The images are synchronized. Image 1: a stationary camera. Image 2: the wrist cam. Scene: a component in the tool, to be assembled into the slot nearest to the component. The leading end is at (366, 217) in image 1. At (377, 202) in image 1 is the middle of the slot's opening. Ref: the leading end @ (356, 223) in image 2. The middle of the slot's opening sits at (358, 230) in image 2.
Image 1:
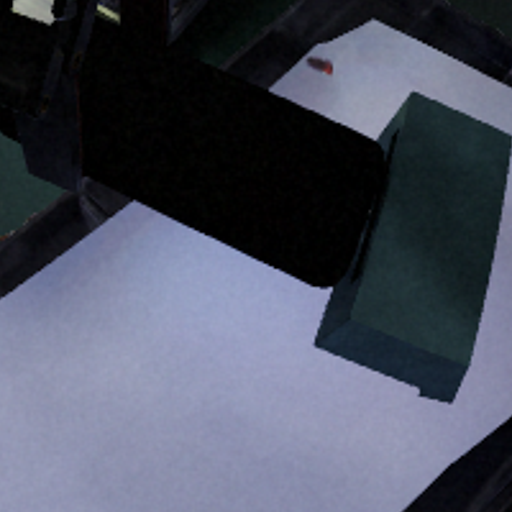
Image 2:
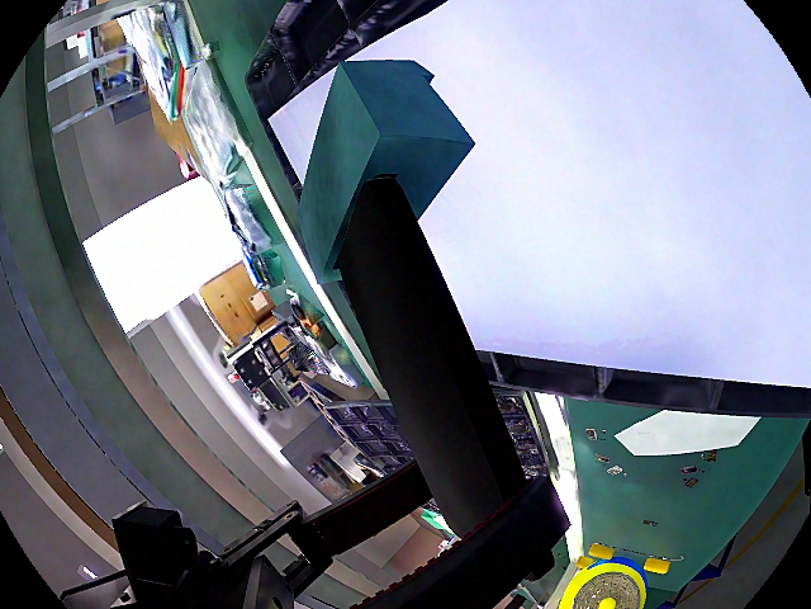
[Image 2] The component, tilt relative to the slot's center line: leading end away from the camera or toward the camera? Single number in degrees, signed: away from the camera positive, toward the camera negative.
-4.6
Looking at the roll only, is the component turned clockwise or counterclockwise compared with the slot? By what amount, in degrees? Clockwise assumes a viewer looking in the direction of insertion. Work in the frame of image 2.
counterclockwise, 7.0°
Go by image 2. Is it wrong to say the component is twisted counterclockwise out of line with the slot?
No
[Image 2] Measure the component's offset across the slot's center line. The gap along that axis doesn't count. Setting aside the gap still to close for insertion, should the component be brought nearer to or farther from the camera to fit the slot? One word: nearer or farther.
farther
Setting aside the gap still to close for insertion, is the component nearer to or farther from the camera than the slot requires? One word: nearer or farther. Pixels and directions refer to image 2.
nearer
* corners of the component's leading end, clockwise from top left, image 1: (389, 153), (347, 277), (339, 287), (382, 165)
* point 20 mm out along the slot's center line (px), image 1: (334, 184)
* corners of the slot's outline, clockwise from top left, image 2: (375, 174), (397, 174), (347, 267), (332, 270)
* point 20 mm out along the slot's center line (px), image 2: (372, 266)
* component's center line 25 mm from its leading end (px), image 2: (377, 275)
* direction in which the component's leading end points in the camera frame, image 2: [-0.38, -0.91, 0.16]
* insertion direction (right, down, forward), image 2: [-0.37, -0.90, 0.24]
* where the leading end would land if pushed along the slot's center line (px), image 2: (353, 215)
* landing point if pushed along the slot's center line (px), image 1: (375, 221)
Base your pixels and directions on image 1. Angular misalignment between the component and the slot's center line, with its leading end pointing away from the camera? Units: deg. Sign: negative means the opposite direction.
-4.1
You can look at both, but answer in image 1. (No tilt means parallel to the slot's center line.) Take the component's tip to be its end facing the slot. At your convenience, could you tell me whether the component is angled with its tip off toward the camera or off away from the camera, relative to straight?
Toward
